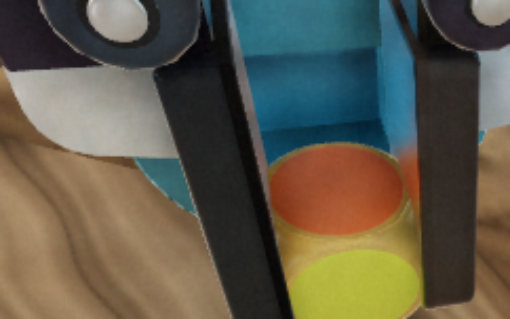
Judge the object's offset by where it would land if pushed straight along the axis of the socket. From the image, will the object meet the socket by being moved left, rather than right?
No
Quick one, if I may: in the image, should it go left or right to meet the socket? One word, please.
right
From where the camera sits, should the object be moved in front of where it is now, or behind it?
behind
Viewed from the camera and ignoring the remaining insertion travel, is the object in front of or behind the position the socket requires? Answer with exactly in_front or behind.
in_front
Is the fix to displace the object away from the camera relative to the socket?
Yes
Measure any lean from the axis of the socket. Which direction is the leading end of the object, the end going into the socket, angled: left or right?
right
